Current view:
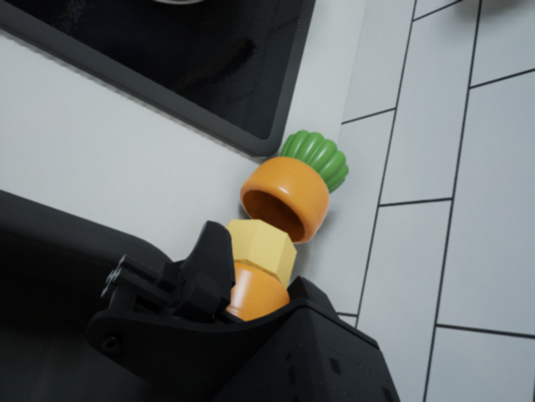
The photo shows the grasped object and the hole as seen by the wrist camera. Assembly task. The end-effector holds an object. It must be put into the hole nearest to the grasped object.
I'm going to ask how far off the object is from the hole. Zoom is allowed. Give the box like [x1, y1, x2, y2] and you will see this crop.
[170, 170, 370, 370]
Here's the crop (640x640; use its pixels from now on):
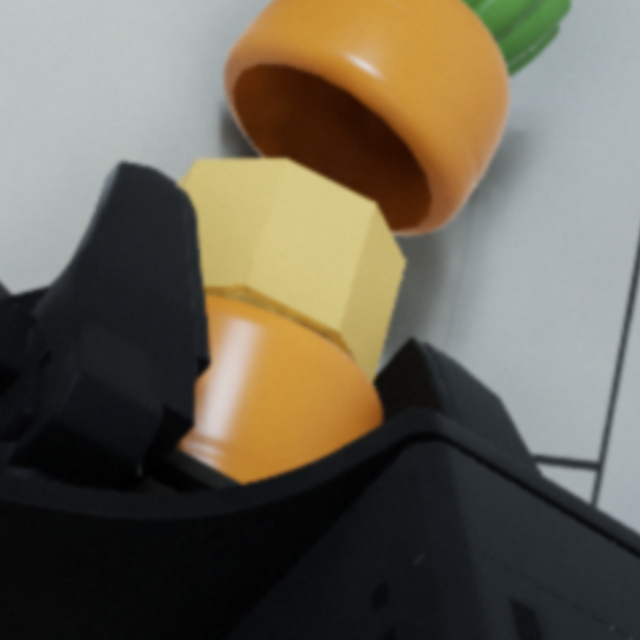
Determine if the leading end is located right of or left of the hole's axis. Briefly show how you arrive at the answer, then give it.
Leading end at (283, 230), hole at (330, 148)
Gap along the axis ≈ 14.0 mm
Pushed straight in, it lands at (343, 150)
Its miss has a component of 11.5 px right
Scale that way ≈ 7.73 px/mm
Offset = 11.5 / 7.73 = 1.5 mm
=> right
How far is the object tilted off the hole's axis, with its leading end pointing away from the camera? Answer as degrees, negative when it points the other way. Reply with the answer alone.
9
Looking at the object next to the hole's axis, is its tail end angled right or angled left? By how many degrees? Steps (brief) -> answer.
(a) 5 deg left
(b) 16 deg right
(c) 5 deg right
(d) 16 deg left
Leading end at (283, 230)
30 mm back along its center line: (212, 444)
If it were straight, that would be at (141, 420)
The difference has a component of 71.0 px right
At about 8.68 px/mm, that's 71.0 / 8.68 = 8.2 mm
Its tail end leans asin(8.2 / 30) = 16° that way, so its leading end points left
=> b
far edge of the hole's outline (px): (300, 189)
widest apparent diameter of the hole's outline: 236 px
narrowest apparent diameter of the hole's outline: 107 px
